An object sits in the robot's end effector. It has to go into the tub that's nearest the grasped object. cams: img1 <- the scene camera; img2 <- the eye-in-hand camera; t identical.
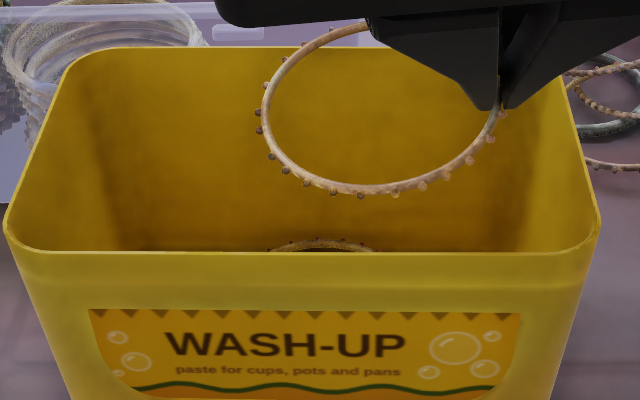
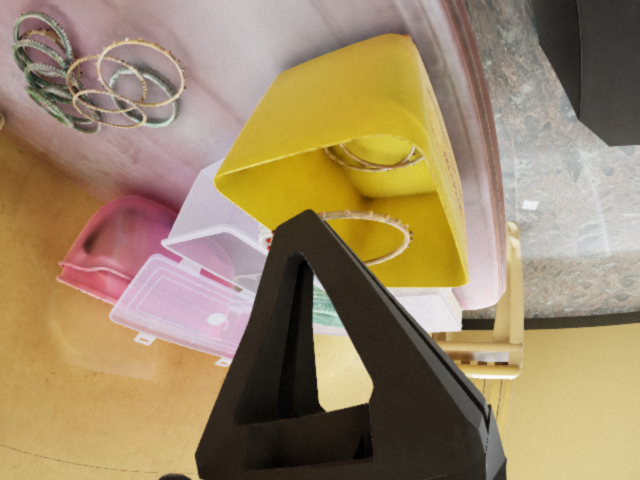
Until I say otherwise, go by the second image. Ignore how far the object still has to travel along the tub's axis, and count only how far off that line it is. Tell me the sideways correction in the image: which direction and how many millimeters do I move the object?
Right, 10 mm
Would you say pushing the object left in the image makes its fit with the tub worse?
Yes
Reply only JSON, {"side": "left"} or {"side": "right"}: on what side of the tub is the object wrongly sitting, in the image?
{"side": "left"}
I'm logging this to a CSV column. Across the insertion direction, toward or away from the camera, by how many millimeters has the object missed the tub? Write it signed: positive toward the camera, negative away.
14
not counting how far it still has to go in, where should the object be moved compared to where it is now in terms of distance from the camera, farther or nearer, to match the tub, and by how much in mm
farther, 14 mm
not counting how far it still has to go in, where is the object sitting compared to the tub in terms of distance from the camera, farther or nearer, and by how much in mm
nearer, 14 mm
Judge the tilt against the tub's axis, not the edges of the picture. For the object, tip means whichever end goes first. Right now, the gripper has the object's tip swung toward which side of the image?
Left
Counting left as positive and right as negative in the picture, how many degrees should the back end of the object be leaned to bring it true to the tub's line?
13°
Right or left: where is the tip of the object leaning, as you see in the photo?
left
